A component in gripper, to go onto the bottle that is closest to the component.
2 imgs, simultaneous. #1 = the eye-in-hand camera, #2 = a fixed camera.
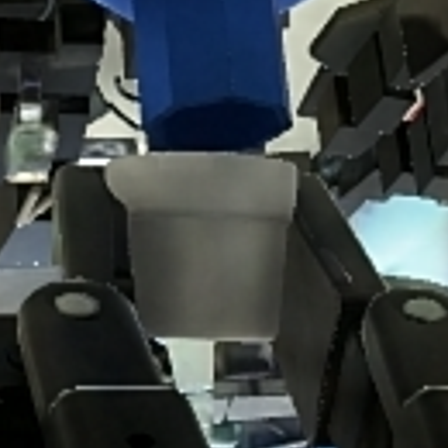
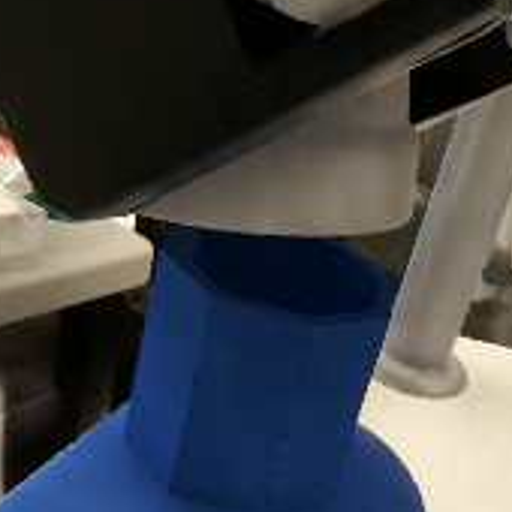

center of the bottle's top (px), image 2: (287, 266)
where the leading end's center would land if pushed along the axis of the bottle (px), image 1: (199, 140)
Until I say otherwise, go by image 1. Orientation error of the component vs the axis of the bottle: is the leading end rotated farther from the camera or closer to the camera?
closer
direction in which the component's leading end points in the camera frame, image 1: [0.04, -0.99, 0.11]
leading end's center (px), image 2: (262, 203)
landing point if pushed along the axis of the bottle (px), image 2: (253, 239)
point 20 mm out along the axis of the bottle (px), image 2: (350, 26)
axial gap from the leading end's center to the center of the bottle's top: 0.34 cm
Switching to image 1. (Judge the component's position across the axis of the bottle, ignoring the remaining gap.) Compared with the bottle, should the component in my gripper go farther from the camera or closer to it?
It should go closer to the camera.
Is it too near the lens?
No
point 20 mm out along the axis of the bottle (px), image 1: (230, 275)
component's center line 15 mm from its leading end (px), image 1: (198, 278)
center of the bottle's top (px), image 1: (217, 127)
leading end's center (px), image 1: (201, 164)
